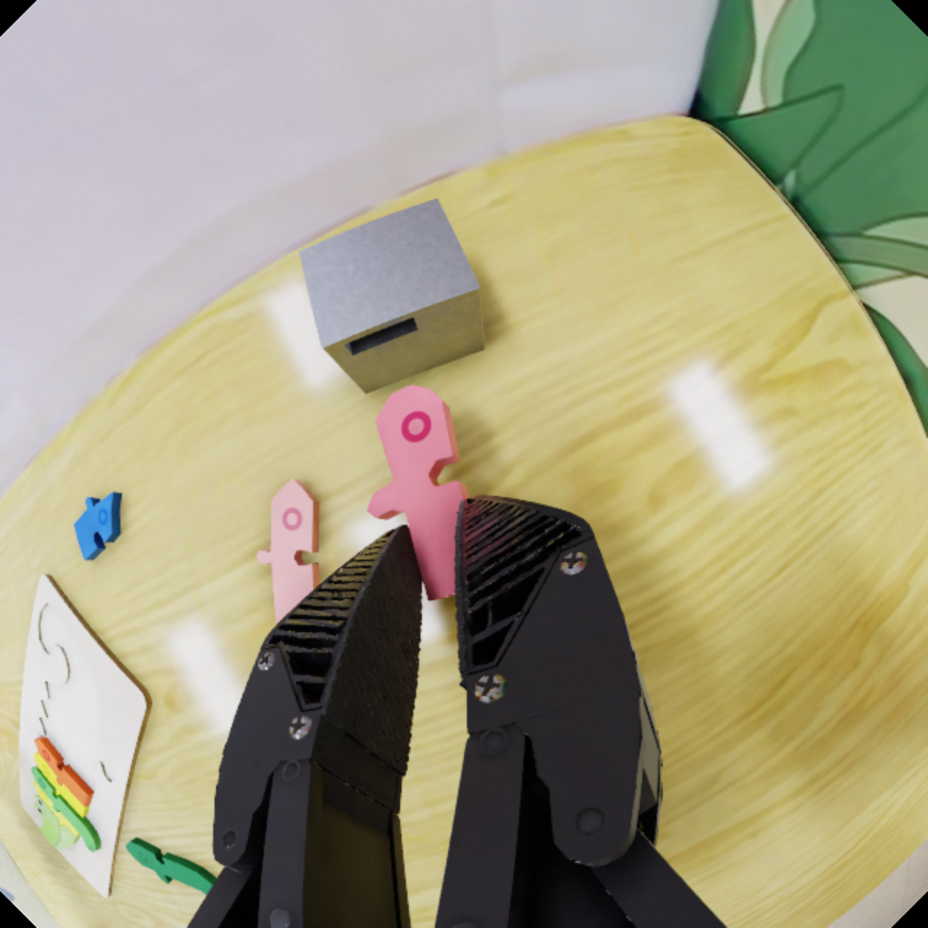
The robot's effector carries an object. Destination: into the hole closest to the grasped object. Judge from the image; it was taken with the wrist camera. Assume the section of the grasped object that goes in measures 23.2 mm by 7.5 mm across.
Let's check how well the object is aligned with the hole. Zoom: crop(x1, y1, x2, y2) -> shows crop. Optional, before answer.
crop(150, 160, 590, 600)
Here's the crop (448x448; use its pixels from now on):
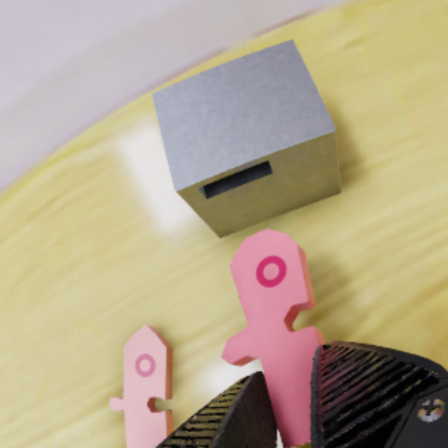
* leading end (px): [260, 237]
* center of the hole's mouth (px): [236, 180]
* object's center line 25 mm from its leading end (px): [280, 308]
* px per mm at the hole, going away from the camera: 1.4
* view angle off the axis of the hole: 61 degrees
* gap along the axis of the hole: 24.0 mm
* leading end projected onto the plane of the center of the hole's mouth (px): [240, 176]
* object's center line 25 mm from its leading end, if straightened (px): [285, 309]

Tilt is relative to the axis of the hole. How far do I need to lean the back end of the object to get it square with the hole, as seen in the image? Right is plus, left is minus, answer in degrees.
3°

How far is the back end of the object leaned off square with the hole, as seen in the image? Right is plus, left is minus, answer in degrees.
-3°

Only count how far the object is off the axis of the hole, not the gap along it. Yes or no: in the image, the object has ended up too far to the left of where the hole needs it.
No

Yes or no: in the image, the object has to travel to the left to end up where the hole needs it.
Yes

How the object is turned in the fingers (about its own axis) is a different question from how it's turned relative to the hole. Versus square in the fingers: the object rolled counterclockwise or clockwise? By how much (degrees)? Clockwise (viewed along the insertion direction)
counterclockwise, 1 degree

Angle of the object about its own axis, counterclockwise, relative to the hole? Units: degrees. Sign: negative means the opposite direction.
11

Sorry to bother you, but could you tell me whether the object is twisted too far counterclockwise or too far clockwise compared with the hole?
Counterclockwise

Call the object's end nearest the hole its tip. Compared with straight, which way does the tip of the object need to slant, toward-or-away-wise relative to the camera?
Toward the camera

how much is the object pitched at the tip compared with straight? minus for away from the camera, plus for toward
-8°
